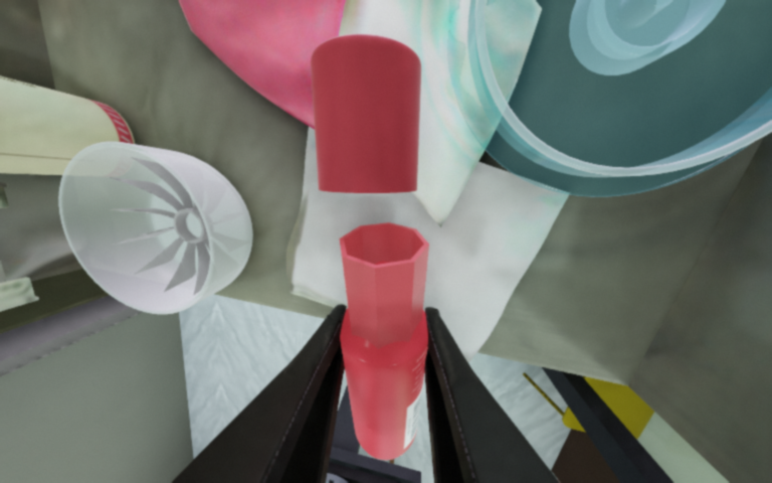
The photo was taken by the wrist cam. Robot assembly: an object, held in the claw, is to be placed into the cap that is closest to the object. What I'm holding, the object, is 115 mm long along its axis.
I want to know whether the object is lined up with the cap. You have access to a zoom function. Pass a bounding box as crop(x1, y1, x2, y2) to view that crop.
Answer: crop(260, 63, 680, 483)
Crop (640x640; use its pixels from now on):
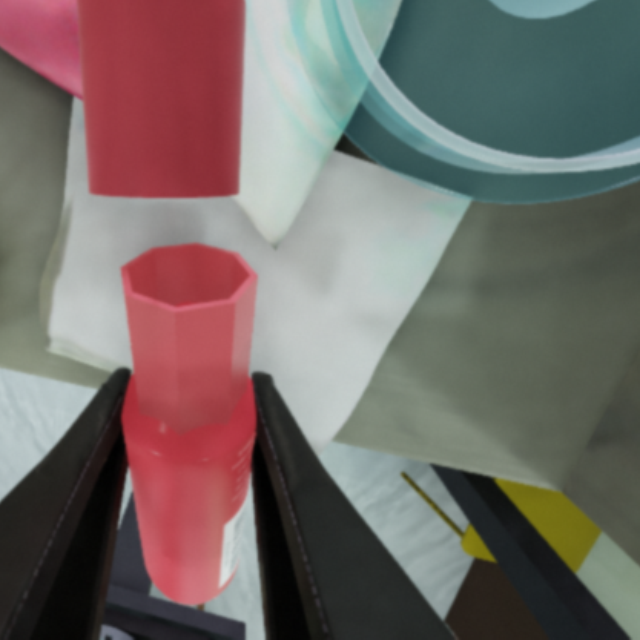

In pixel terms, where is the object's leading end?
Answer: x=187, y=271

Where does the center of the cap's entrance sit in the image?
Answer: x=165, y=192

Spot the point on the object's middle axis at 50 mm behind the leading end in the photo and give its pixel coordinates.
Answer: x=190, y=428

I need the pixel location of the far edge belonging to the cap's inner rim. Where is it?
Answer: x=166, y=189

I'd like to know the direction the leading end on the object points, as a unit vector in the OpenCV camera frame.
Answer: [-0.01, -0.87, -0.49]

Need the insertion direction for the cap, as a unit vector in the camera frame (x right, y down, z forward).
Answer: [0.01, -0.96, -0.28]

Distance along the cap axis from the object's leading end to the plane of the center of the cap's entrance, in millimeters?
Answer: 15.0 mm

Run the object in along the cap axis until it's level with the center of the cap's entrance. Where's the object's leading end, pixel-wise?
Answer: x=187, y=196

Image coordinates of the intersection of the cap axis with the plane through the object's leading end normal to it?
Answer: x=166, y=255

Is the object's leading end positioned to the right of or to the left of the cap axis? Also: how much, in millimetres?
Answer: right, 4.7 mm

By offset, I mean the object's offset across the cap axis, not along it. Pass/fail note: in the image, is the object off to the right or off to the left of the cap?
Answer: Off to the right

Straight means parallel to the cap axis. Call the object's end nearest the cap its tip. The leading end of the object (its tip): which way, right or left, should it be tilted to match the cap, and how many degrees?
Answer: Right, 2°

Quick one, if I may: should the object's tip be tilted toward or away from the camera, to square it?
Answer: Away

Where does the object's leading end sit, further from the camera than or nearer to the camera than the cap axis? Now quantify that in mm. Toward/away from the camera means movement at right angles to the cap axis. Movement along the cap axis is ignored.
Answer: Can't tell exactly from this view: somewhere between 26.0 mm nearer and 4.0 mm nearer. I'd look again from closer, or from another side.
